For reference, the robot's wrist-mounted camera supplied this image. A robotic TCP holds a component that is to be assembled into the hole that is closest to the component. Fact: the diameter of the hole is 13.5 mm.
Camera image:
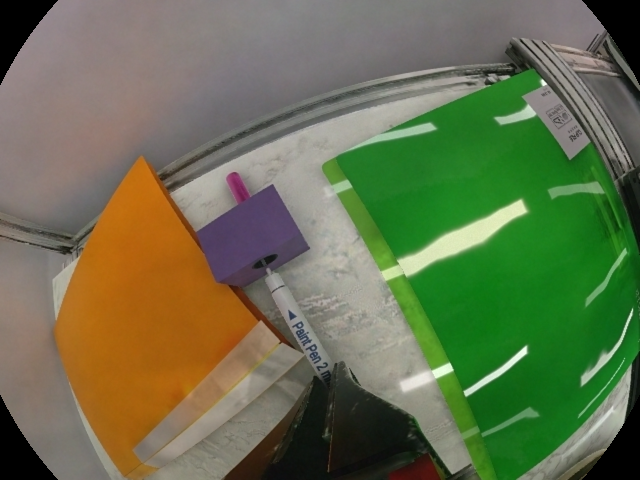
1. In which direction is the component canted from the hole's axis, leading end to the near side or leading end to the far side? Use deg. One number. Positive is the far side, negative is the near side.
+6

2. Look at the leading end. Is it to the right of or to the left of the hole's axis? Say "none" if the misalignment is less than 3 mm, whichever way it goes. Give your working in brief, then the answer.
Leading end at (267,268), hole at (265,261)
Gap along the axis ≈ 3.6 mm
Pushed straight in, it lands at (264,262)
Its miss has a component of 1.0 px left
Scale that way ≈ 1.86 px/mm
Offset = 1.0 / 1.86 = 0.5 mm
So: none

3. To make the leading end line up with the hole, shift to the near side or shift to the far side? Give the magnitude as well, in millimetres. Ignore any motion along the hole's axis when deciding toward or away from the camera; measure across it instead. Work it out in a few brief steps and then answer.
Leading end at (267,268), hole at (265,261)
Gap along the axis ≈ 3.6 mm
Pushed straight in, it lands at (264,262)
Its miss has a component of 0.1 px to the near side
Scale that way ≈ 0.52 px/mm
Offset = 0.1 / 0.52 = 0.2 mm
So: 0.2 mm to the far side

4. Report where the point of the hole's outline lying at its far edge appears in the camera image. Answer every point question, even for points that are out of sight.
(266,264)

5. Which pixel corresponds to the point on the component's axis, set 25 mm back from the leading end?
(289,309)

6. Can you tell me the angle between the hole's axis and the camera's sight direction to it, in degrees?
74

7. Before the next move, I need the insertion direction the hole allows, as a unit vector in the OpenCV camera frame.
[-0.50, -0.83, 0.25]

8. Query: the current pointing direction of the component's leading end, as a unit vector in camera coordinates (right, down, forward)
[-0.51, -0.79, 0.34]
